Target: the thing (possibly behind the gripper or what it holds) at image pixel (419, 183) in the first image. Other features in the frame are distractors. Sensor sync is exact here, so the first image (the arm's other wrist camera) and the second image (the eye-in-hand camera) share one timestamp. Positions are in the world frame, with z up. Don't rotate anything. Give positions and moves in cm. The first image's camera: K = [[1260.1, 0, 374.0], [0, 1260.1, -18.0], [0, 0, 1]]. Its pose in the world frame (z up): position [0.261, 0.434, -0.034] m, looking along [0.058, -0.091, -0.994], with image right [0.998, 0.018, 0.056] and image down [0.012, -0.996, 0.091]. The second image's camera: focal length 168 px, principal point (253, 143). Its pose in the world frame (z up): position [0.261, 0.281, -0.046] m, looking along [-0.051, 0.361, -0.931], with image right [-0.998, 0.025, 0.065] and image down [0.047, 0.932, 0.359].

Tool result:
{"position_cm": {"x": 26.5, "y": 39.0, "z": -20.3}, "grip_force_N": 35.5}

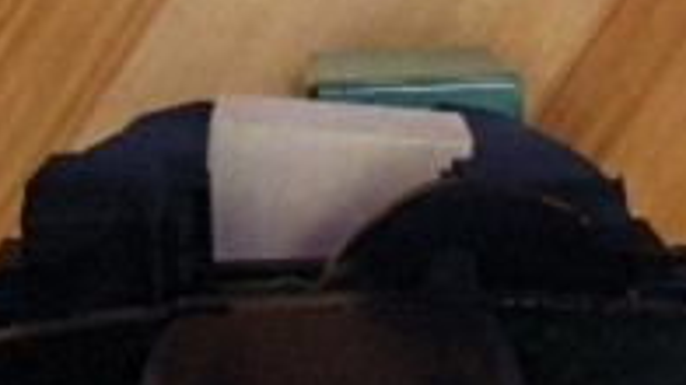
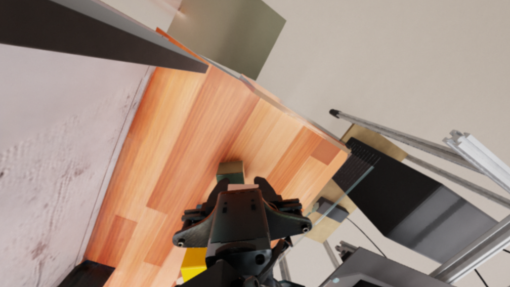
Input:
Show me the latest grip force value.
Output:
35.5 N

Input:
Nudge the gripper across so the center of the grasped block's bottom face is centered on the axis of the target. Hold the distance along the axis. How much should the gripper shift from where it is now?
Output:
{"x": 1.3, "y": -0.1, "z": 0.0}
